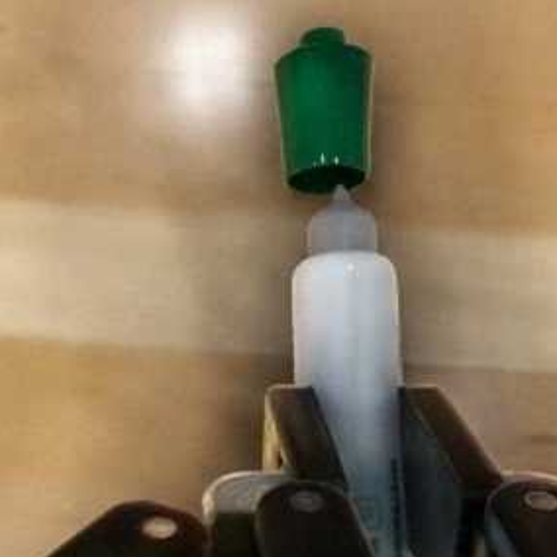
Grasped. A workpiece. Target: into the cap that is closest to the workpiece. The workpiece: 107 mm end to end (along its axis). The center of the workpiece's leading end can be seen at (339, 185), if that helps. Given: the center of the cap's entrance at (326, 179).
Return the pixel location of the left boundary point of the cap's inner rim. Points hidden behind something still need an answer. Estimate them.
(288, 182)

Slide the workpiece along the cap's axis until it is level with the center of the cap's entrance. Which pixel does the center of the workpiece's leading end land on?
(339, 171)

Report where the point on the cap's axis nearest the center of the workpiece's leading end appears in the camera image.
(326, 193)

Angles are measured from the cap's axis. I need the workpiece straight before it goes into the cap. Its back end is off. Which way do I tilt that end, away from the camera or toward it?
Away from the camera.

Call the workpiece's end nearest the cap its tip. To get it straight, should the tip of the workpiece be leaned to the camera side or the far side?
Lean it 4° to the camera side.

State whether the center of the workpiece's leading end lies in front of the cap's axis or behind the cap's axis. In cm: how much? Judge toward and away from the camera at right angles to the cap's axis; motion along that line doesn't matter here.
In front, 0.33 cm

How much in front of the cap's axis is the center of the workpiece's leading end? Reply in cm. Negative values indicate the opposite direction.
+0.33

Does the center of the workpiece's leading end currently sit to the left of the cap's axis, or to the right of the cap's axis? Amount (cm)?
Right, 0.23 cm

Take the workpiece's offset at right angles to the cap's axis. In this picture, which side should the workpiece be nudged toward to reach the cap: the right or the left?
It should be nudged toward the left.
